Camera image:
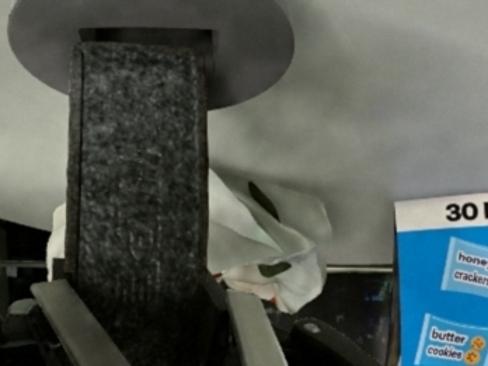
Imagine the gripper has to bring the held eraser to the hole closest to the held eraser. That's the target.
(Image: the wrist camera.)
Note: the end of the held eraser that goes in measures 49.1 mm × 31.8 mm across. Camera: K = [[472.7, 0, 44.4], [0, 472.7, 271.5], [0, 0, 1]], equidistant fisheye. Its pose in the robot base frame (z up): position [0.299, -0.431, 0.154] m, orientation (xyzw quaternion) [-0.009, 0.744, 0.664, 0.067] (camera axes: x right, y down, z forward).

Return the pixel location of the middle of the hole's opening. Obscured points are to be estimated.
[150, 53]
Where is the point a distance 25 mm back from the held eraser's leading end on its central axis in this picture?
[135, 119]
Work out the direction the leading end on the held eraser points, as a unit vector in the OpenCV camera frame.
[0.04, -1.00, -0.02]
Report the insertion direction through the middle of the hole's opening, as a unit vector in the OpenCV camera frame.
[0.11, -0.99, 0.11]
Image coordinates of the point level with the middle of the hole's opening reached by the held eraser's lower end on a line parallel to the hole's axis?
[134, 51]
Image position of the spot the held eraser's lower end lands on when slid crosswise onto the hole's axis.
[150, 60]
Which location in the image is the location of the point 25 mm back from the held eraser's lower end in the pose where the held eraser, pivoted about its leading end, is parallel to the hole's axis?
[131, 115]
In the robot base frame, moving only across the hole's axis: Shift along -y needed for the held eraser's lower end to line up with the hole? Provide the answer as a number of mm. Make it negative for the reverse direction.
0.3
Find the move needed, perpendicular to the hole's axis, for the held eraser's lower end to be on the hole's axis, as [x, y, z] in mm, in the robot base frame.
[-6.2, -0.3, 0.0]
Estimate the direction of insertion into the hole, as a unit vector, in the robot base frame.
[0.00, 0.00, -1.00]
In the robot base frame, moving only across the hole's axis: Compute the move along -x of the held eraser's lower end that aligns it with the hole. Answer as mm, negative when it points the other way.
6.2
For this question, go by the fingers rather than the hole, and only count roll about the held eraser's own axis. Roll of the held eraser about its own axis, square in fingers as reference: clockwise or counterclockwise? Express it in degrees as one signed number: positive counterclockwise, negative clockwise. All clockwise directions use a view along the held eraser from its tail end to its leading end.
5
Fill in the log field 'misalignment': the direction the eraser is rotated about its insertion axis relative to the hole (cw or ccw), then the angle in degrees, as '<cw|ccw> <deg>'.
cw 11
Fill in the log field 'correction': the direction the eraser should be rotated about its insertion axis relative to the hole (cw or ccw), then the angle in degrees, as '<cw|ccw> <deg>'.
ccw 11
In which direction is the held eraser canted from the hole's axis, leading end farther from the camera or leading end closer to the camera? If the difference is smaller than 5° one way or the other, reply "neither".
closer
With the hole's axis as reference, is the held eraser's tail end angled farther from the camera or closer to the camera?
farther
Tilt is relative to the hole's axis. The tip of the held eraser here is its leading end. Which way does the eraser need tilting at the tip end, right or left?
Right
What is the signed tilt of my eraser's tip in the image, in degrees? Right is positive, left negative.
-3°
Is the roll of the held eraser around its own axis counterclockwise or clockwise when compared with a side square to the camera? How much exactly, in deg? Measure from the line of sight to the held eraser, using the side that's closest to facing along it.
6° clockwise
